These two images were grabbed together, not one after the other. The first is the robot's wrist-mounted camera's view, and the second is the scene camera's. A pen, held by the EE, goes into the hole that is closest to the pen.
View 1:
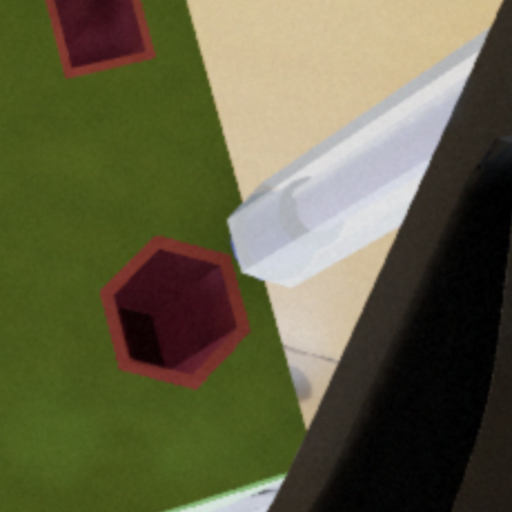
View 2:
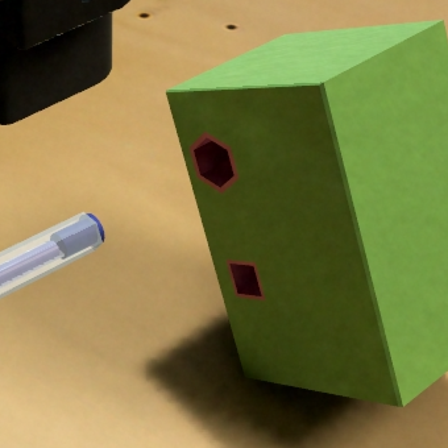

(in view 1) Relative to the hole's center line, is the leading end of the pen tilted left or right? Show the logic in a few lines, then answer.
Leading end at (270, 244)
30 mm back along its center line: (429, 145)
If it were straight, that would be at (399, 153)
The difference has a component of 31.3 px right
At about 14.1 px/mm, that's 31.3 / 14.1 = 2.2 mm
Its tail end leans asin(2.2 / 30) = 4° that way, so its leading end points left
Answer: Left
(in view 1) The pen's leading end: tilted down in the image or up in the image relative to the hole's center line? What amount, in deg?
Down, 1°
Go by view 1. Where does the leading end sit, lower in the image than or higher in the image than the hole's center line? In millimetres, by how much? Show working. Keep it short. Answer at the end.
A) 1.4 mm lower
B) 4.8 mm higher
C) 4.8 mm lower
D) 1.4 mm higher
Leading end at (270, 244), hole at (175, 311)
Gap along the axis ≈ 36.1 mm
Pushed straight in, it lands at (155, 326)
Its miss has a component of 16.5 px down in the image
Scale that way ≈ 11.43 px/mm
Offset = 16.5 / 11.43 = 1.4 mm
Answer: A
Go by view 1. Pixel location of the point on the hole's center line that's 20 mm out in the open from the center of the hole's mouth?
(236, 268)
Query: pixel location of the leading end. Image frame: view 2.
(94, 226)
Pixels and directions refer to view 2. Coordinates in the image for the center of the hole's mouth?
(213, 162)
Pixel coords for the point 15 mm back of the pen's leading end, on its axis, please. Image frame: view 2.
(32, 257)
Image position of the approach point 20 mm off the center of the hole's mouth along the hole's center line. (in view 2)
(146, 198)
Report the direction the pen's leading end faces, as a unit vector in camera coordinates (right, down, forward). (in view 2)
[0.77, -0.37, 0.52]
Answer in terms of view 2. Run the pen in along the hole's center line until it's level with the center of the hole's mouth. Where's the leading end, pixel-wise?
(219, 159)
